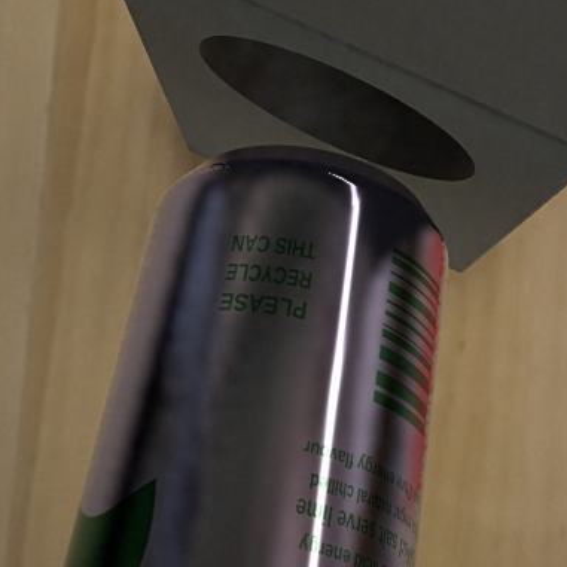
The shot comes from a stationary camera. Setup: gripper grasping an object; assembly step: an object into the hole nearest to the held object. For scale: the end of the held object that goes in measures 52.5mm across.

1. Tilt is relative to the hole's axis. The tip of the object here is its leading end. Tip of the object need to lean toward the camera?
Yes

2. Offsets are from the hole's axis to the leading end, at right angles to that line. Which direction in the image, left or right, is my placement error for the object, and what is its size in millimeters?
Right, 3 mm

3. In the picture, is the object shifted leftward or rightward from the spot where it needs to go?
It's shifted rightward.

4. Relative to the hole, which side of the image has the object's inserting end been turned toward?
Left

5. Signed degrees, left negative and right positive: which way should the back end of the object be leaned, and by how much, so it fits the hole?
-12°
